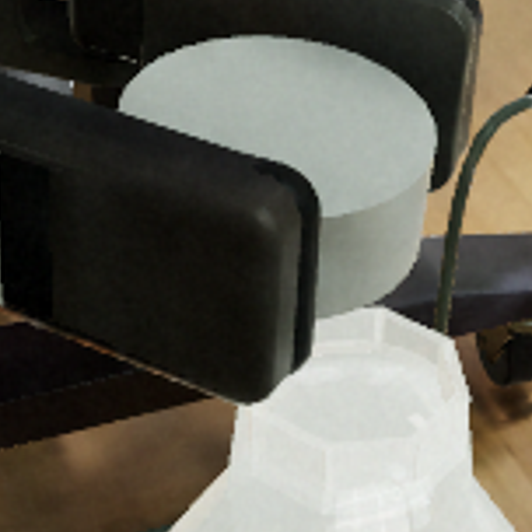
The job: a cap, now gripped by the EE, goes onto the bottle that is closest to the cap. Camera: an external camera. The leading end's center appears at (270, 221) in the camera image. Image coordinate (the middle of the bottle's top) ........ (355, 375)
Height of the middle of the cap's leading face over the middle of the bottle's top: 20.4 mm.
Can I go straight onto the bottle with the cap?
Not yet. Swing the cap's top 3.9° to the left and 3.3° away from the viewer, pivoting on its leading end. Move the cap 9.0 mm to the right and 1.2 mm away from the viewer. Then guide it straight on.
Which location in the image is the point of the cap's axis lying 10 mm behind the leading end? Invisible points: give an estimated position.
(278, 138)
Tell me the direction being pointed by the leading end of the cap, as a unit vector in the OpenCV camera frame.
[-0.13, 0.78, 0.61]
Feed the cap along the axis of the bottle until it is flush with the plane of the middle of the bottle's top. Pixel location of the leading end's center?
(269, 381)
